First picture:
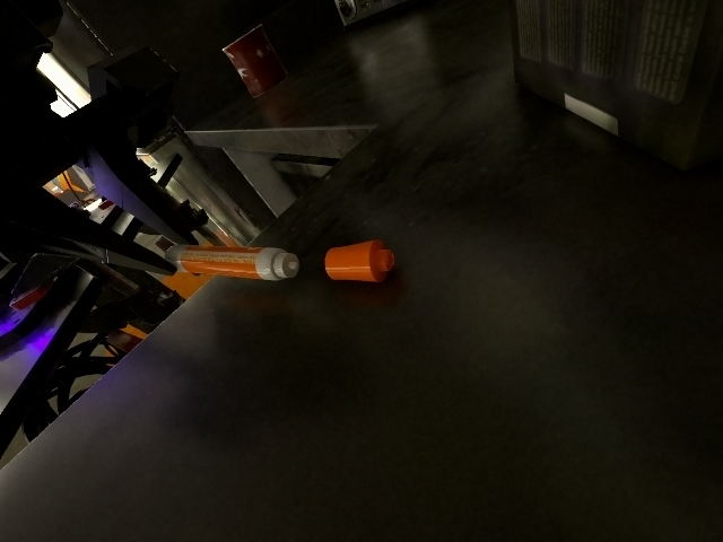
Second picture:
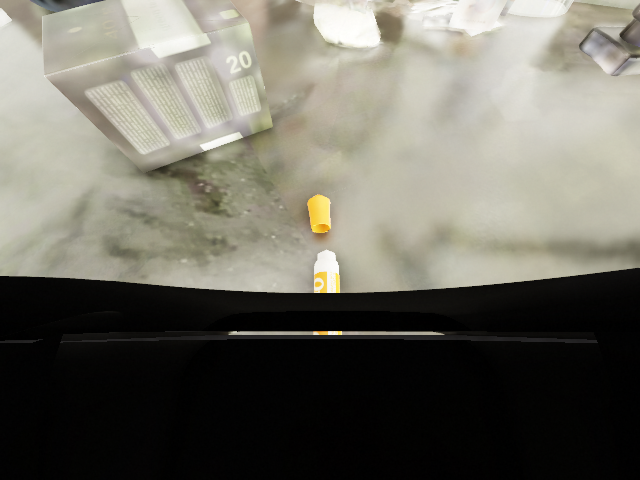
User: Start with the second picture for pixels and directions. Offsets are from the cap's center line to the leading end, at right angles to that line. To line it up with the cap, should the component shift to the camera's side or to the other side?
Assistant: the other side
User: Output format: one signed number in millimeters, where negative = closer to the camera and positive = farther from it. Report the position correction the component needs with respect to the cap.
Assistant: 3
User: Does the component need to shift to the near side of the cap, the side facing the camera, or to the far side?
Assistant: far
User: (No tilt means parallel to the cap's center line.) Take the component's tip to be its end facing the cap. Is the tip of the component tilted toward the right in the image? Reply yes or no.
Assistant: yes
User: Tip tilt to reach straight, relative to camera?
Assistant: 5° toward the camera.
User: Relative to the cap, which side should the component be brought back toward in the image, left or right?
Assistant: Left
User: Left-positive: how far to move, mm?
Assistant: 3 mm
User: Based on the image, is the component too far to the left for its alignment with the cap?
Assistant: No
